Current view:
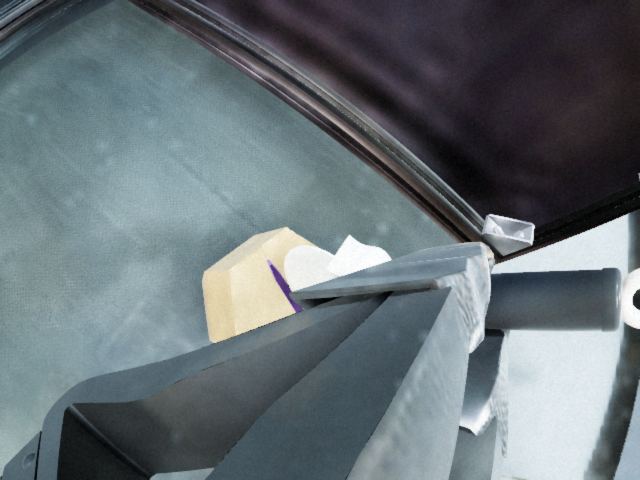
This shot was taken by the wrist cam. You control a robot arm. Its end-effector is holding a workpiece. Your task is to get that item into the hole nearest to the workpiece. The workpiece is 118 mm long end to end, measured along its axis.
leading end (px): [295, 295]
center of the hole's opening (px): [294, 302]
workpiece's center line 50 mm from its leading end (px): [398, 303]
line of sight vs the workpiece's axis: 34°
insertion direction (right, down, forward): [-0.63, 0.11, 0.77]
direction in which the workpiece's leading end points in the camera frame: [-0.62, 0.08, 0.78]
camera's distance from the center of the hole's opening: 13.5 cm
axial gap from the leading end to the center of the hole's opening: 6.1 mm
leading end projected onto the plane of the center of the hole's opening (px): [286, 295]

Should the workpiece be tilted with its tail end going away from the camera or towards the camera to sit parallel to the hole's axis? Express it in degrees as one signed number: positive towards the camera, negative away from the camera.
-1

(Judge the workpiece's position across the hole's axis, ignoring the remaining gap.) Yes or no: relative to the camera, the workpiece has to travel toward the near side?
No

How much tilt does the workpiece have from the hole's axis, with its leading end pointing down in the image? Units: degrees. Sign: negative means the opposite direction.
-1
